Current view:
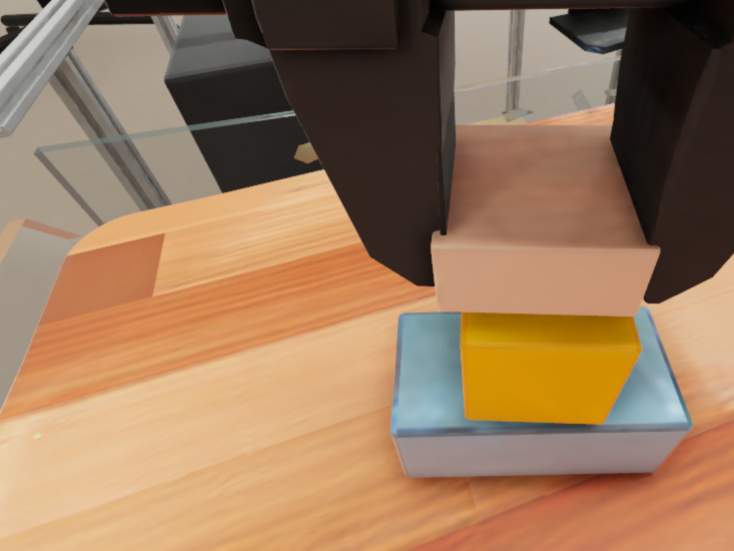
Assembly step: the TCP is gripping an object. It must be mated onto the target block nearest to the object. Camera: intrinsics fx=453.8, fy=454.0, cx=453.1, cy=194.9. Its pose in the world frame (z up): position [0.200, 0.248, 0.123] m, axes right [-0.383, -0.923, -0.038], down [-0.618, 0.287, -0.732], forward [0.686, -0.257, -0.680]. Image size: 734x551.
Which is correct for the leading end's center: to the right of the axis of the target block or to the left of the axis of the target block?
left
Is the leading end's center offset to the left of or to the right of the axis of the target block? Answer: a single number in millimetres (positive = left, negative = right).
2.8
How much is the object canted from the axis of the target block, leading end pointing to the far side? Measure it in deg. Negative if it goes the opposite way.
-2
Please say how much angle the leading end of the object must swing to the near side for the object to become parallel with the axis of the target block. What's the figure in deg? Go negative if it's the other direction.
-2
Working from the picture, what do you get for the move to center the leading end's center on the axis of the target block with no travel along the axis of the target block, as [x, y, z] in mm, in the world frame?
[-3.0, -1.2, 0.0]
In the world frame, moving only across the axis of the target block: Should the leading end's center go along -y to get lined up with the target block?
yes
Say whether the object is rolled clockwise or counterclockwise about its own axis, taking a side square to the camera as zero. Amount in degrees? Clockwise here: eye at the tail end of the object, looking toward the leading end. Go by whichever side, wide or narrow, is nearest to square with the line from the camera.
counterclockwise, 8°
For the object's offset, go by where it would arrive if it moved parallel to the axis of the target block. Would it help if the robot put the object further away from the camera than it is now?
No
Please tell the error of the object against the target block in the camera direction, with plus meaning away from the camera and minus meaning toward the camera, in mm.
+1.7 mm
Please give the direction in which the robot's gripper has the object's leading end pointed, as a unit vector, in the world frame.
[-0.04, 0.02, -1.00]
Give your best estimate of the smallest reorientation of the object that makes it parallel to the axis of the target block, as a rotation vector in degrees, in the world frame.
[-1, -2, 0]
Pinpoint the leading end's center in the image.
(529, 242)
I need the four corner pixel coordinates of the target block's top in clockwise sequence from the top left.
(463, 211), (606, 212), (645, 351), (458, 346)
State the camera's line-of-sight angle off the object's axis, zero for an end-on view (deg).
44°
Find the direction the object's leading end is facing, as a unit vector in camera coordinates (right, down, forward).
[0.04, 0.76, 0.65]
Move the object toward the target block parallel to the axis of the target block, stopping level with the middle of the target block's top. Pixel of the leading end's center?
(527, 261)
